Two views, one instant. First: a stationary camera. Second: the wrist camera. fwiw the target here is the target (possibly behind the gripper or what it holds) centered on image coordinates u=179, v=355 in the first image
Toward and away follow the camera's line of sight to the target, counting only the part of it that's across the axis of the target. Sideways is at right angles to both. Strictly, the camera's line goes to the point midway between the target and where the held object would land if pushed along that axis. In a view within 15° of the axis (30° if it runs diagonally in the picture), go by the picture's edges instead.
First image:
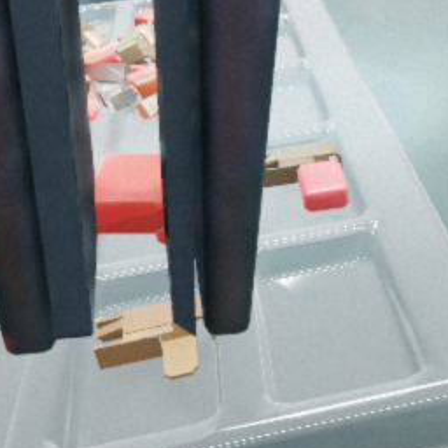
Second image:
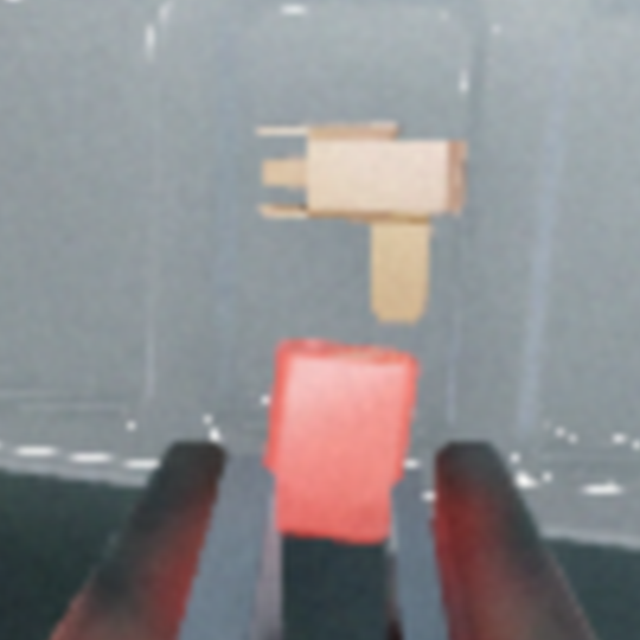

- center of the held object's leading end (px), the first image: [132, 211]
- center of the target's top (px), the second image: [398, 272]
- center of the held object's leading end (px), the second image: [337, 430]
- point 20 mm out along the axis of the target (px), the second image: [353, 320]
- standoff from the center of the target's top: 25.1 mm
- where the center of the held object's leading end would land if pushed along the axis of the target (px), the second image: [396, 345]
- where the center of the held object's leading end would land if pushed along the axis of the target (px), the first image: [181, 383]
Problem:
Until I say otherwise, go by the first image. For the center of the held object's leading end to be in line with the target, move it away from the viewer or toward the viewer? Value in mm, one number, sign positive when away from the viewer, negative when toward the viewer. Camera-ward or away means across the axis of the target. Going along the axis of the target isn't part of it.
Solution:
5.8
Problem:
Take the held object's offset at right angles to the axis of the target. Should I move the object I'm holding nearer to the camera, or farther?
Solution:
I should move it farther.
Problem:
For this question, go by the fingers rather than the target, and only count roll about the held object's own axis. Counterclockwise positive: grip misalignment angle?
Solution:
-7°
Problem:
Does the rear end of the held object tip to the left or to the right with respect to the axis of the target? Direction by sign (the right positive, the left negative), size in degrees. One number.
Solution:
10
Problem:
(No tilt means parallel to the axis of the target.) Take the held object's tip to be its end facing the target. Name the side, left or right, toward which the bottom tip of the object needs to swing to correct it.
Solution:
right
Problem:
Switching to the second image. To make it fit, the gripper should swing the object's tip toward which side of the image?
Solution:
Right
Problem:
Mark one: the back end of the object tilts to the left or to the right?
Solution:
right
